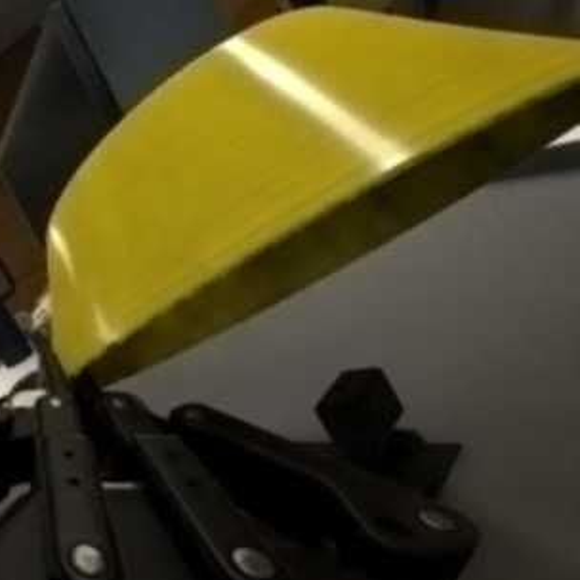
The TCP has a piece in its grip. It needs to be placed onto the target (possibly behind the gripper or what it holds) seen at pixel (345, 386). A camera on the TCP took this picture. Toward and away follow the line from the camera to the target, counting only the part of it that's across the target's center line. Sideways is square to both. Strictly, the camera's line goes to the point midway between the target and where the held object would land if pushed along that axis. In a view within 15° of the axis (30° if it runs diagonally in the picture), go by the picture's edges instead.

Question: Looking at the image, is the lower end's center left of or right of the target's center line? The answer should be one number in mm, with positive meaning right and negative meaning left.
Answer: -7
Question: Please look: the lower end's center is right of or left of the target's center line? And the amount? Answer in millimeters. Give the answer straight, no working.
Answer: 7 mm left
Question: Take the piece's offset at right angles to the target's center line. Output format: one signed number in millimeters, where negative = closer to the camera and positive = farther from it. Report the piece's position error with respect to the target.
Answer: -18
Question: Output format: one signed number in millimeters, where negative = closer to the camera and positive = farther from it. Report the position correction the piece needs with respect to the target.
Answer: 18
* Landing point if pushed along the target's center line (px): (337, 411)
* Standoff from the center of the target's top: 55 mm
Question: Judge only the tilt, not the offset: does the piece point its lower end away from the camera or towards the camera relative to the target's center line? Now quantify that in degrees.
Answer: 20.6° towards
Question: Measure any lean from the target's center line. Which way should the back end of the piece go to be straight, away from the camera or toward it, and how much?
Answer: Toward the camera, 20.6 degrees.
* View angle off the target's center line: 63.0°
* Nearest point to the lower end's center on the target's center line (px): (281, 272)
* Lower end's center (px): (269, 291)
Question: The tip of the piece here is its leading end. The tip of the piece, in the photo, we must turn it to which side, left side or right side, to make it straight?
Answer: left
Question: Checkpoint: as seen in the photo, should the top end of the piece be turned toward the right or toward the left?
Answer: right
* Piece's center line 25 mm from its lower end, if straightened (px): (236, 234)
